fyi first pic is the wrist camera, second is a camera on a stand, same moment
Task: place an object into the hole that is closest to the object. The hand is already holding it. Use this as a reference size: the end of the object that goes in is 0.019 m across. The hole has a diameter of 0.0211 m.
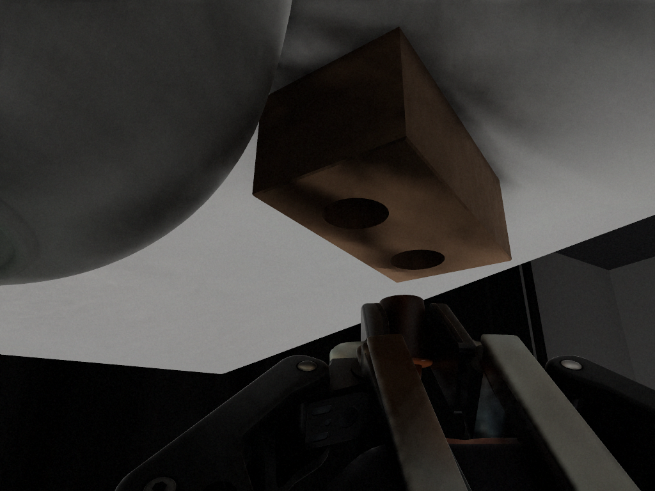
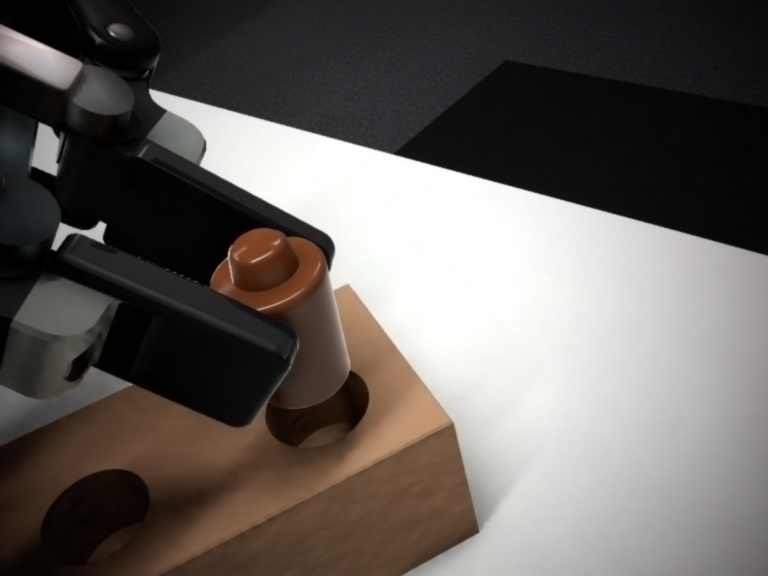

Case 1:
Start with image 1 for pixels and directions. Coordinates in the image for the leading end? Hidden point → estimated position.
(401, 301)
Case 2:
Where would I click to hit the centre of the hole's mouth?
(417, 260)
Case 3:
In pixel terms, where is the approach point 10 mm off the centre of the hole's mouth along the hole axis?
(418, 284)
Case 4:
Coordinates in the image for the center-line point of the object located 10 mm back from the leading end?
(403, 326)
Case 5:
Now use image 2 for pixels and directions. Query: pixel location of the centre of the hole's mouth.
(316, 405)
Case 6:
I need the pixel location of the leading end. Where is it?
(304, 374)
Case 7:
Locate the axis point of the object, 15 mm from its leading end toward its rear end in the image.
(281, 312)
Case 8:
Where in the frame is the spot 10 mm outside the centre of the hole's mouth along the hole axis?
(303, 370)
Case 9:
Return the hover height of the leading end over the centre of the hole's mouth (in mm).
15.8
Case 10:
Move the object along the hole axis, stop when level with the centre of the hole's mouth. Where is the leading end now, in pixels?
(326, 430)
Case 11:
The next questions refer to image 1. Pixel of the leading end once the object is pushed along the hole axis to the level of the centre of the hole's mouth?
(399, 263)
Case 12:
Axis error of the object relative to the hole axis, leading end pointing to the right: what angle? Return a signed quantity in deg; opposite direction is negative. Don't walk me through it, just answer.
-1
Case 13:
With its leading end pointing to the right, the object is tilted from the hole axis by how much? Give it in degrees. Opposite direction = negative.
-1
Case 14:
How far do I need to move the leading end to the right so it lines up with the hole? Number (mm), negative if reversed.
+7.0
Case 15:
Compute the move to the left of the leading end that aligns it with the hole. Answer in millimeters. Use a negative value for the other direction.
-7.0
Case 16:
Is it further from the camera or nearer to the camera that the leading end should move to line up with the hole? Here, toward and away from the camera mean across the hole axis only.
nearer
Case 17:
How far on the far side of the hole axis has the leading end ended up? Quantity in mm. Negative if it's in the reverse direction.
+2.1
